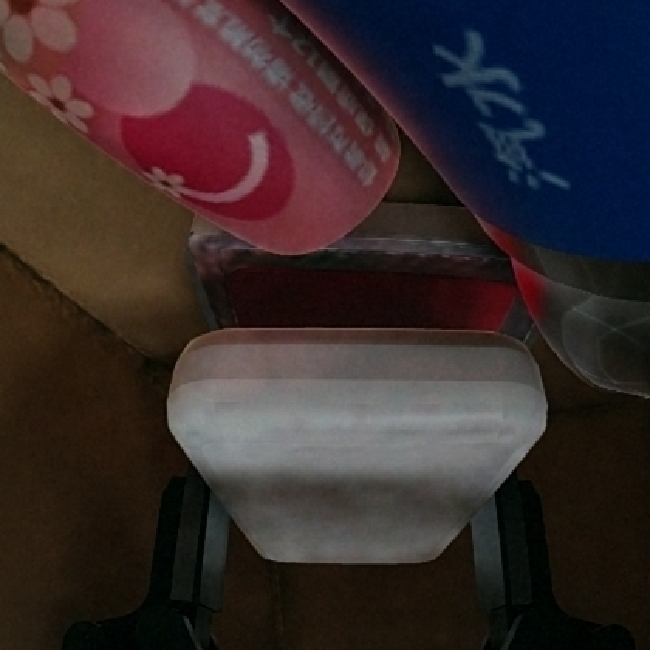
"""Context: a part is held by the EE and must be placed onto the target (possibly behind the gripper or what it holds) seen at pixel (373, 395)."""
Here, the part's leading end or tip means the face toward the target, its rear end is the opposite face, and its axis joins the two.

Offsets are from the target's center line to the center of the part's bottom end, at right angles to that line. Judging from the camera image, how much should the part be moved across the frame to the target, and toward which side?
6.3 mm toward the right
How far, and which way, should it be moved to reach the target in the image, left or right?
6.3 mm right
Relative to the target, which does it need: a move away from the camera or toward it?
away
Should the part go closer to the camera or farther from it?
Farther
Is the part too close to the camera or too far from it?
Too close
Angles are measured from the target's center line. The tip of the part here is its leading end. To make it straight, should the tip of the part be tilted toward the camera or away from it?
The tip should be tilted 5° toward the camera.
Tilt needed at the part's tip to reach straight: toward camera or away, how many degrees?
Toward, 5°
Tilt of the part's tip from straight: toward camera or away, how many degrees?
Away, 5°
